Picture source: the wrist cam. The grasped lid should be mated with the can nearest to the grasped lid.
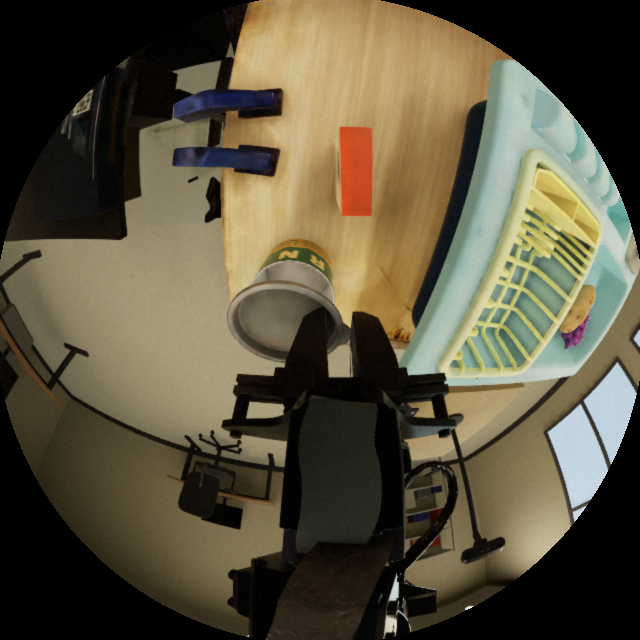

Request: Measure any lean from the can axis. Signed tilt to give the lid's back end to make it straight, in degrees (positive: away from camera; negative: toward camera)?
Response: -7.8°
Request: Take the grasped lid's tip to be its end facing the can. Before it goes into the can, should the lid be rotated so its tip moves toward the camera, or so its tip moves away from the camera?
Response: It should be rotated so its tip moves away from the camera.
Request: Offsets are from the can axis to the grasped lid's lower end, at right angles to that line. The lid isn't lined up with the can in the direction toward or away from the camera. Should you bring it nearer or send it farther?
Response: Farther
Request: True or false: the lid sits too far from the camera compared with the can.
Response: False
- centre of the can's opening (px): [291, 300]
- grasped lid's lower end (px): [285, 320]
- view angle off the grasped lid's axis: 47.3 degrees
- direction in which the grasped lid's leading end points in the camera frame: [0.03, -0.72, 0.69]
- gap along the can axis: 37 mm
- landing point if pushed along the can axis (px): [293, 288]
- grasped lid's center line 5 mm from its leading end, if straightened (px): [284, 325]
